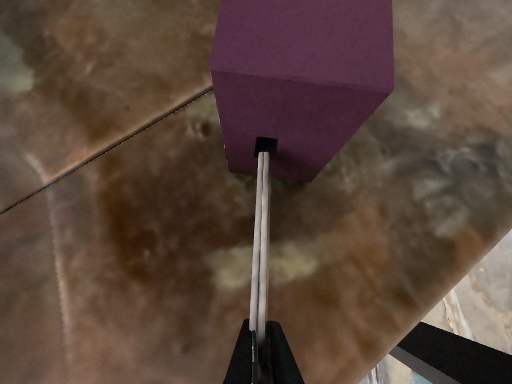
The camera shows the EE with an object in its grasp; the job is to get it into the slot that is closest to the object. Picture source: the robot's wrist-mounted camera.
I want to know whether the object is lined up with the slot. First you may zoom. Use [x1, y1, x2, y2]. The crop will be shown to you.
[120, 100, 340, 320]
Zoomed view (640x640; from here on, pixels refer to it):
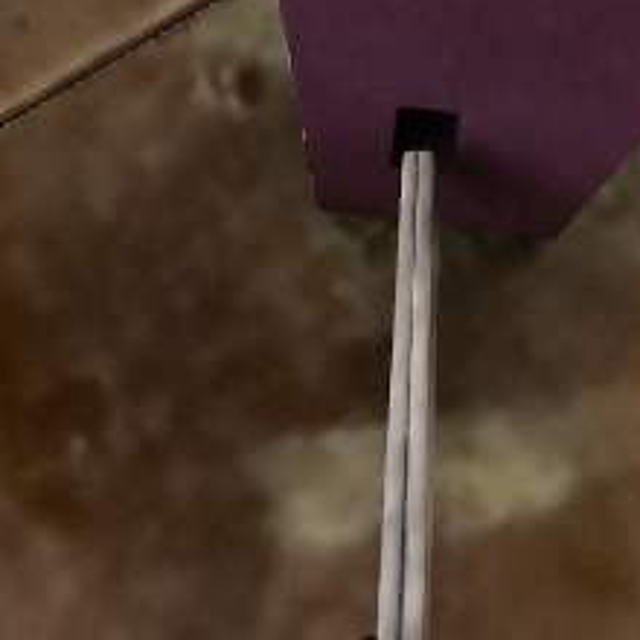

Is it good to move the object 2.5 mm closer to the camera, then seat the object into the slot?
Not yet. Tilt the object's back end 4 degrees left, pivoting on its leading end. Turn it 9 degrees clockwise, as seen from its back end. Then make that move, and guide it straight in.

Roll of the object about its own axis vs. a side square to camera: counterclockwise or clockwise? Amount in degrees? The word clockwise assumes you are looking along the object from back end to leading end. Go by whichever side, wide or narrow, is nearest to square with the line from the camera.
5 degrees counterclockwise

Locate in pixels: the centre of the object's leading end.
(422, 171)

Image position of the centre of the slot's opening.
(427, 144)

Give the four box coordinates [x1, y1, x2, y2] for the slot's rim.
[390, 105, 472, 175]

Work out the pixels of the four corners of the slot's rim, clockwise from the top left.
(395, 105), (472, 114), (452, 175), (390, 167)

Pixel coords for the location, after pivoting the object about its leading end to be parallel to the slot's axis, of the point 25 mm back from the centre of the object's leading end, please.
(401, 351)

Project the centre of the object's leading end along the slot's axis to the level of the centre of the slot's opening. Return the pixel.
(424, 151)
